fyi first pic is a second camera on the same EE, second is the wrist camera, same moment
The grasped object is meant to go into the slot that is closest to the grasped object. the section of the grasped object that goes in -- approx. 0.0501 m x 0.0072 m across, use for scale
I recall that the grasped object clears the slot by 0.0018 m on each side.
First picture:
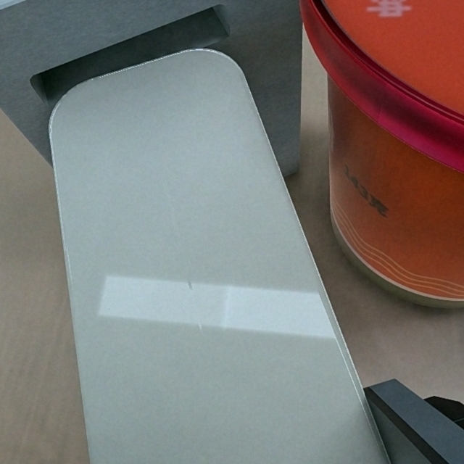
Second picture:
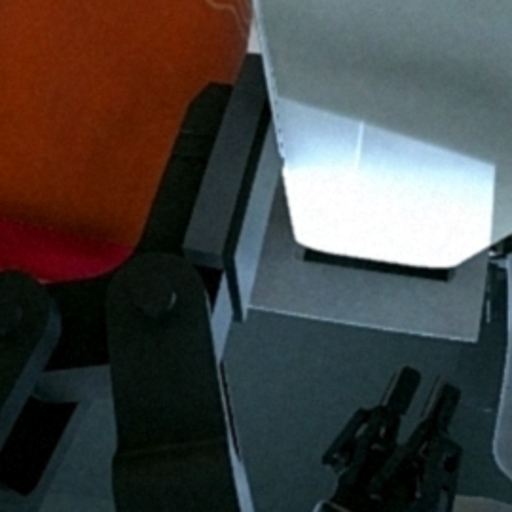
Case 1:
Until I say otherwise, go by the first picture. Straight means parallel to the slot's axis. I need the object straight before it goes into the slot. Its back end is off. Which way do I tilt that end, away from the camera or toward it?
Toward the camera.
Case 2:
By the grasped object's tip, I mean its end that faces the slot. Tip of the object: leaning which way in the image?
Right
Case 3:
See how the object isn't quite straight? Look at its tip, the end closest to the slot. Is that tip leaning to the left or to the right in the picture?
Right
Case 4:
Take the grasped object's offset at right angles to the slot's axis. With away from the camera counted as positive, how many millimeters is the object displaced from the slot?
1.7 mm
